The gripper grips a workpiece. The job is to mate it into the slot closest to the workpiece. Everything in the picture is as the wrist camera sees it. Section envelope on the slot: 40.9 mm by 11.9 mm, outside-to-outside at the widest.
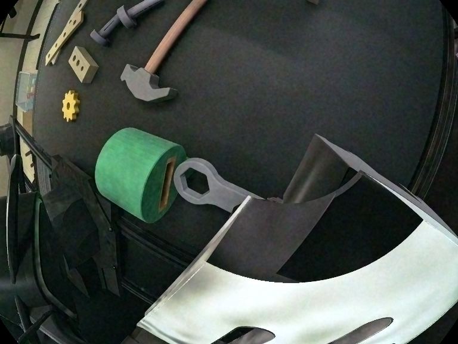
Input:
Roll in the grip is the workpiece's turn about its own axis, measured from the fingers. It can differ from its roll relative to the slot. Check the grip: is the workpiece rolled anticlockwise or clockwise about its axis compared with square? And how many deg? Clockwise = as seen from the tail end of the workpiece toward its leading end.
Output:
anticlockwise, 2°
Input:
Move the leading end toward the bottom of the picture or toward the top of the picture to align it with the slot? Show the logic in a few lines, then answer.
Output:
Leading end at [176, 172], slot at [166, 185]
Gap along the axis ≈ 1.7 mm
Pushed straight in, it lands at [174, 171]
Its miss has a component of 15.9 px toward the top of the picture
Scale that way ≈ 1.23 px/mm
Offset = 15.9 / 1.23 = 12.9 mm
Final answer: down
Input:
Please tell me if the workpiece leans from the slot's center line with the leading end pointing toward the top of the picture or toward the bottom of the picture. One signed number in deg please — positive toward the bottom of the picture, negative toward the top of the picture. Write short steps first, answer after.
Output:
Leading end at [176, 172]
50 mm back along its center line: [231, 199]
If it were straight, that would be at [233, 195]
The difference has a component of 3.2 px toward the bottom of the picture
At about 1.29 px/mm, that's 3.2 / 1.29 = 2.5 mm
Its tail end leans asin(2.5 / 50) = 3° that way, so its leading end points toward the top of the picture
Final answer: -3
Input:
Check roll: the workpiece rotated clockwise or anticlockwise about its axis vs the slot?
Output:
anticlockwise
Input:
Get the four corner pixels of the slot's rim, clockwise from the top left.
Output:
[167, 163], [175, 160], [166, 203], [159, 209]
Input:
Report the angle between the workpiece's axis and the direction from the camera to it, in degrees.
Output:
70°
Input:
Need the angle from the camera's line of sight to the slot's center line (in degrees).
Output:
67°
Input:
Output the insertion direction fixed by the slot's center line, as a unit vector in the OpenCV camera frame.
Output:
[-0.92, -0.36, 0.12]
